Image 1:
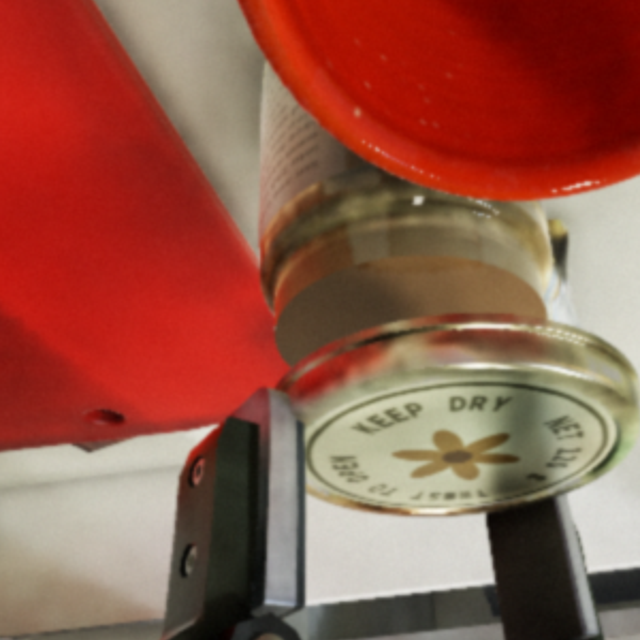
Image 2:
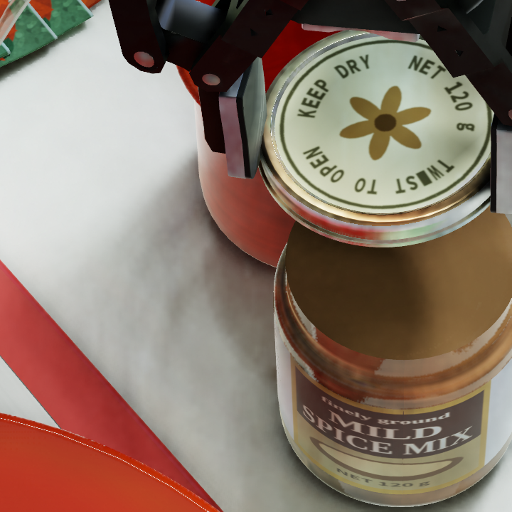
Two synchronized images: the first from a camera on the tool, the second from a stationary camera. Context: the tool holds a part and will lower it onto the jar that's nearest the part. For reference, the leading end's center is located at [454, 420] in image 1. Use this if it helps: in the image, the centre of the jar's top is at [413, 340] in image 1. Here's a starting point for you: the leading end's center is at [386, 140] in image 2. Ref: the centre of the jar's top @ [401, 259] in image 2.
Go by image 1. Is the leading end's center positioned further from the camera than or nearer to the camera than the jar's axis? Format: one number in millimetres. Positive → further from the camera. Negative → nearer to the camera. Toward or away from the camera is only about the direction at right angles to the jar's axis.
-19.3
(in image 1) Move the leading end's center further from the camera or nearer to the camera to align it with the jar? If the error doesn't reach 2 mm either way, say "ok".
further
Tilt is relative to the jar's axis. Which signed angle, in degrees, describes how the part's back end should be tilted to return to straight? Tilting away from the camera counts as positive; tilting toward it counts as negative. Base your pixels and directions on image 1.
+3°
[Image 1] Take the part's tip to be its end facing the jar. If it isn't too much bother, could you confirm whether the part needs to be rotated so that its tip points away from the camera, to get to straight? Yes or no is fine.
No
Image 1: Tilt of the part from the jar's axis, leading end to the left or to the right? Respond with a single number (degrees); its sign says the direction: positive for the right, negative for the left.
1
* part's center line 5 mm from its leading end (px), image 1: [456, 442]
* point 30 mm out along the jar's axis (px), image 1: [423, 452]
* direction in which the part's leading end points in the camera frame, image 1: [-0.07, -0.90, 0.44]
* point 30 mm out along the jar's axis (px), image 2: [403, 201]
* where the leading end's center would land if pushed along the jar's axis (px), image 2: [385, 200]
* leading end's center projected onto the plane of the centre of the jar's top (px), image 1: [440, 293]
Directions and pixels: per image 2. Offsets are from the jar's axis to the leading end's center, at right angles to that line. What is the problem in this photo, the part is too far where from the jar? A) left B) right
A
